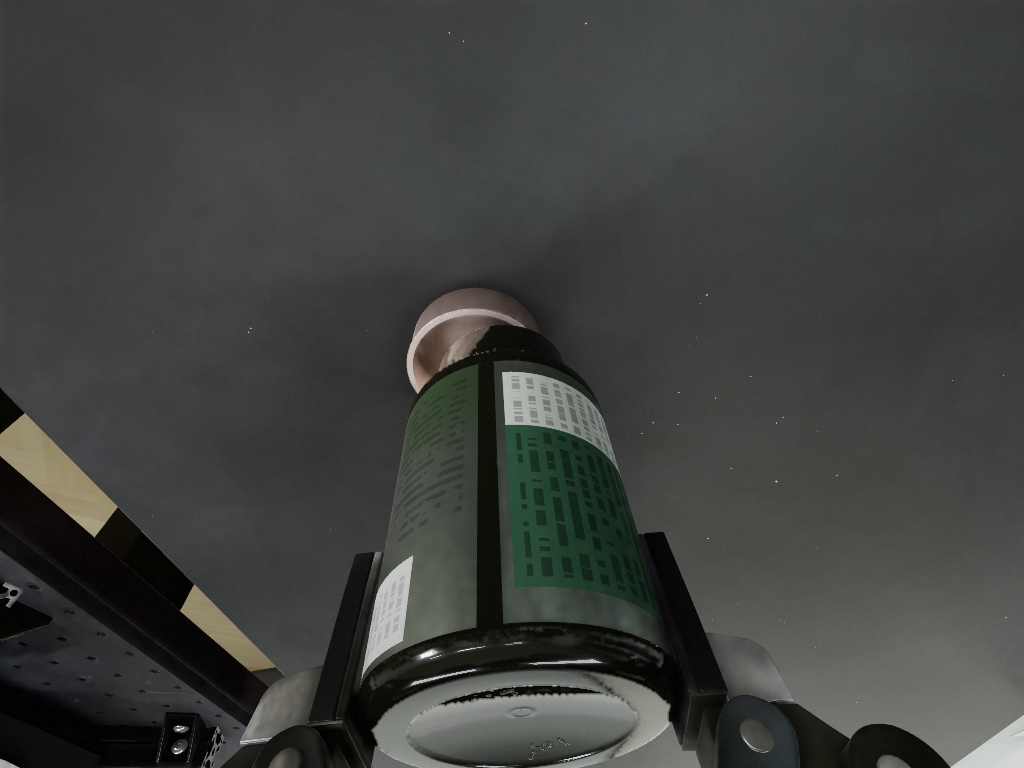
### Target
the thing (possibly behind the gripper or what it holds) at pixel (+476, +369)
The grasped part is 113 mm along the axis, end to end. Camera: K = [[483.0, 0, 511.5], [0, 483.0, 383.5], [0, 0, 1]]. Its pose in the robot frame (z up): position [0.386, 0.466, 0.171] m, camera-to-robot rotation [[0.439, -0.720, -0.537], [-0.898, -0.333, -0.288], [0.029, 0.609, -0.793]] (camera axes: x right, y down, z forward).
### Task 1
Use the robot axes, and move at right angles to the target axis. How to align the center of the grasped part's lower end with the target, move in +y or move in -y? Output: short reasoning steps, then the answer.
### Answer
Move right ≈ -10.1 mm, along [0.40, -0.92, 0.00]
Move away from the camera ≈ 0.8 mm, along [-0.92, -0.40, 0.00]
y: -10.1 × -0.92 + 0.8 × -0.4 = 9.0 mm
Answer: +y

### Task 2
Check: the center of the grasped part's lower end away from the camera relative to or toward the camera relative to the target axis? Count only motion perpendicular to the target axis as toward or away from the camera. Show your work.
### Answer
Leading end at (502, 379), target at (476, 369)
Gap along the axis ≈ 6.7 mm
Pushed straight in, it lands at (502, 368)
Its miss has a component of 1.6 px toward the camera
Scale that way ≈ 2.09 px/mm
Offset = 1.6 / 2.09 = 0.8 mm
Answer: toward

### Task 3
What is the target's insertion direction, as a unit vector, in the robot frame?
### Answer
[0.00, 0.00, -1.00]

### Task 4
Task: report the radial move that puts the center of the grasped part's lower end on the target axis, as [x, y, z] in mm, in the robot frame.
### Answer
[-4.8, 8.9, 0.0]

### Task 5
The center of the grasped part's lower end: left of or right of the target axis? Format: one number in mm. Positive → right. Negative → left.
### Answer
10.1

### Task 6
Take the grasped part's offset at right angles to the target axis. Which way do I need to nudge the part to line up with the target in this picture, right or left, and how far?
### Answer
Left, 10.1 mm

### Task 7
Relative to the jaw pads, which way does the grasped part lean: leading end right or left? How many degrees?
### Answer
0°

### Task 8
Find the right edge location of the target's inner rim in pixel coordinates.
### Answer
(539, 370)

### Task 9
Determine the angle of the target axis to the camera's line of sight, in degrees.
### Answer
36°

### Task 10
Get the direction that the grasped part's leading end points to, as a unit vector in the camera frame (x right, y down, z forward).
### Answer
[-0.05, -0.61, 0.79]

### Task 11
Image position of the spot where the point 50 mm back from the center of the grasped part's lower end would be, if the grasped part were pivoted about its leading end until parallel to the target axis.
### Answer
(504, 480)
